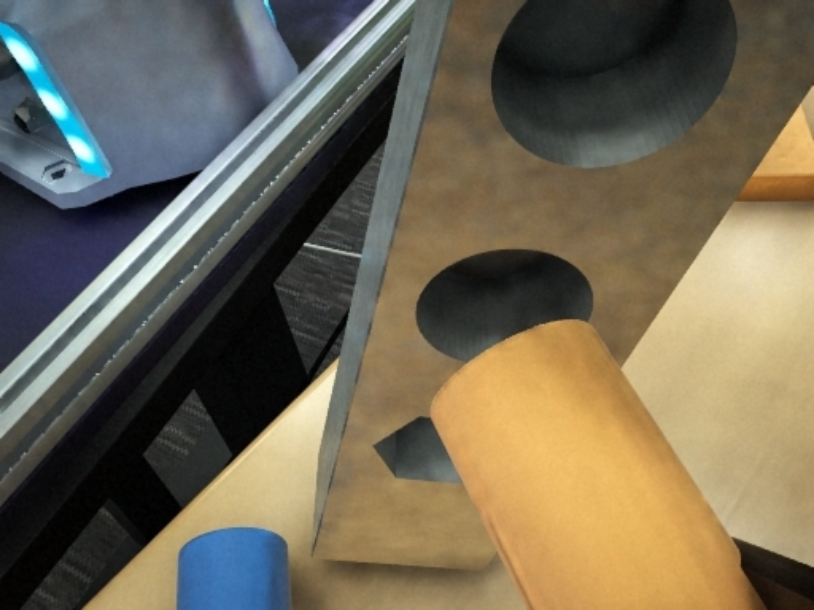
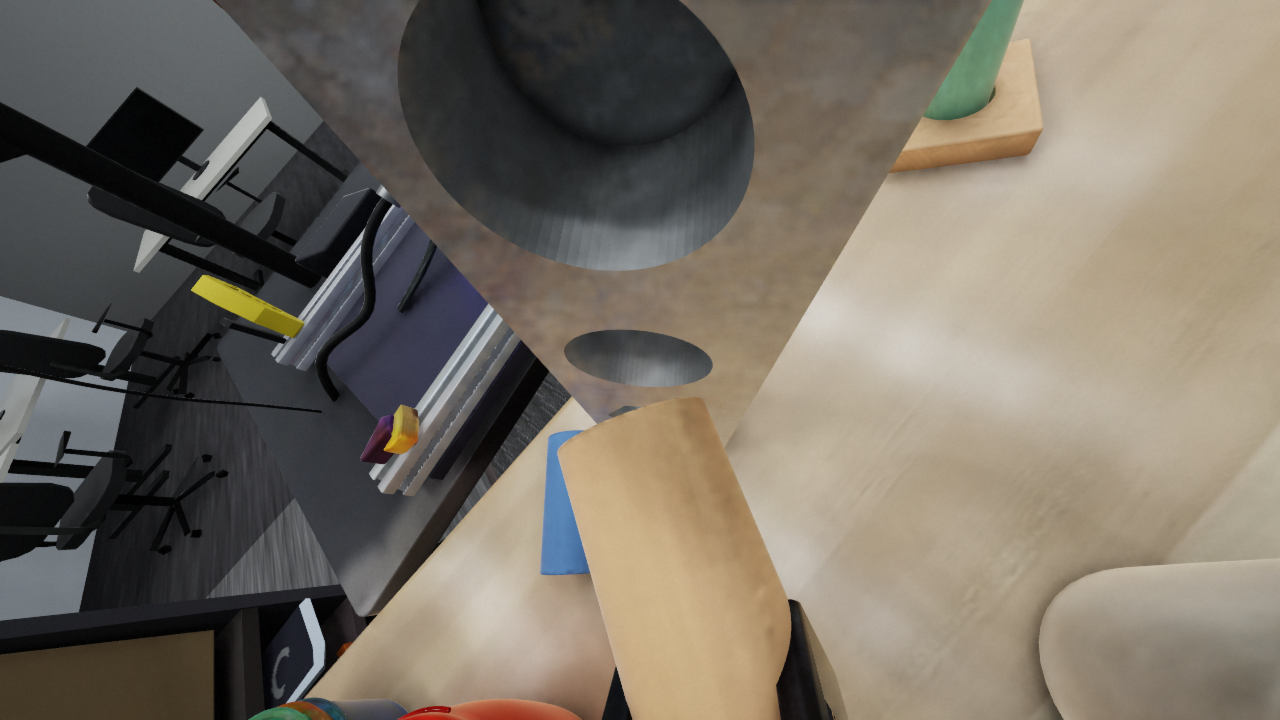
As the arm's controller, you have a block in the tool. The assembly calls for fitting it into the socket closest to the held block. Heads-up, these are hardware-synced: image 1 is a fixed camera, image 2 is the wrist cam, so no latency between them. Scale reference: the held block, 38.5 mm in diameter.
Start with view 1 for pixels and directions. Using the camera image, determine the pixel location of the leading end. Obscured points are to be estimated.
[512, 374]
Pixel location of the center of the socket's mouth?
[503, 312]
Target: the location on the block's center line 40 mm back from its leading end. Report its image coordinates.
[615, 555]
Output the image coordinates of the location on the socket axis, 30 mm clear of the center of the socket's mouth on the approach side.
[517, 429]
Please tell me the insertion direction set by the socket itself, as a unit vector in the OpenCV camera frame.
[-0.01, -0.76, 0.65]
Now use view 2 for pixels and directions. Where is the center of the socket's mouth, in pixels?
[638, 363]
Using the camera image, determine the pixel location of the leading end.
[631, 426]
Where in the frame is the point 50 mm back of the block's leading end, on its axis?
[711, 654]
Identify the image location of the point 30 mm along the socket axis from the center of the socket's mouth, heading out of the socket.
[625, 481]
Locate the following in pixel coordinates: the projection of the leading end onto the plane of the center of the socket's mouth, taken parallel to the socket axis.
[638, 362]
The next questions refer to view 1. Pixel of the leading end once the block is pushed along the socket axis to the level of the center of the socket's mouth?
[505, 311]
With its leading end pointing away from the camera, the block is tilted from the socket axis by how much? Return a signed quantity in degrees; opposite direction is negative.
-14
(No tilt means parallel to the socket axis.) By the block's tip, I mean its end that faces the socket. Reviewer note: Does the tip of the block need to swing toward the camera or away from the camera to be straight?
The tip needs to swing 14° away from the camera.
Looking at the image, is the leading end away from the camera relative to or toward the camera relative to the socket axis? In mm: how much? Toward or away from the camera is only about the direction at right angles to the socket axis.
0 mm
